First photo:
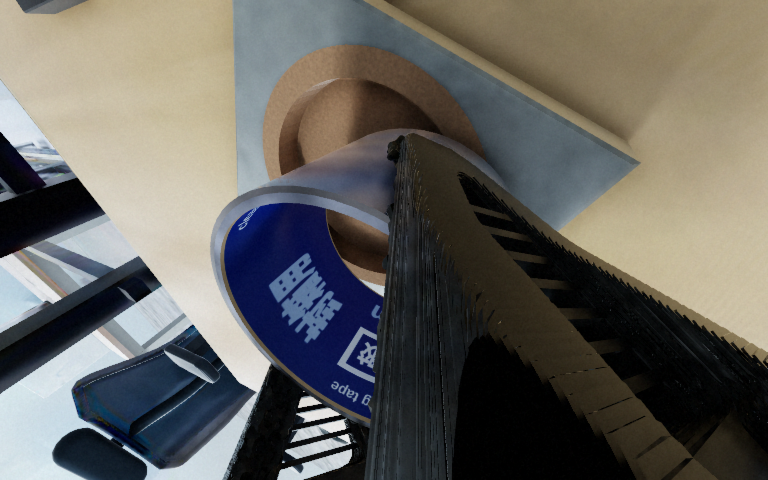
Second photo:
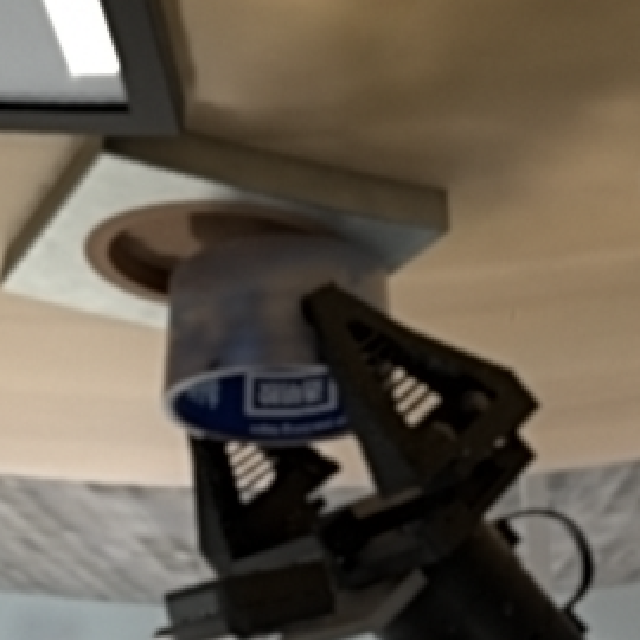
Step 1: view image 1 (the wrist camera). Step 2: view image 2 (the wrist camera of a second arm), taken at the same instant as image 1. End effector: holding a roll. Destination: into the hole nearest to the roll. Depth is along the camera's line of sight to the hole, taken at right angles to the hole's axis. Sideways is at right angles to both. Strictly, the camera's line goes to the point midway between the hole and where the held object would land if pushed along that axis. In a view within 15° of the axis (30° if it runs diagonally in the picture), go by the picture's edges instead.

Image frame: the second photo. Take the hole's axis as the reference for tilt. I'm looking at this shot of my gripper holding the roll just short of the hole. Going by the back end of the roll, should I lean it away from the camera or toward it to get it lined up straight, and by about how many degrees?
Away from the camera, 4°

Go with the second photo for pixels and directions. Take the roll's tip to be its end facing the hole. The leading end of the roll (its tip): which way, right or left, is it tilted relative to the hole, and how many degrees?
Left, 2°

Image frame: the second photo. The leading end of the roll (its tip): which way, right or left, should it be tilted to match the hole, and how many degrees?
Right, 2°

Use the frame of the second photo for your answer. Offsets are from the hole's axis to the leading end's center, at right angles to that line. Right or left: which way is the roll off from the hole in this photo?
It's off to the right.

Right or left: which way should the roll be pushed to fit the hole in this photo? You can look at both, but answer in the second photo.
It should be pushed to the left.

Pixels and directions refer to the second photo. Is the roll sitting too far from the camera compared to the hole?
Yes

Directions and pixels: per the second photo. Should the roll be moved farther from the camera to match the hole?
No
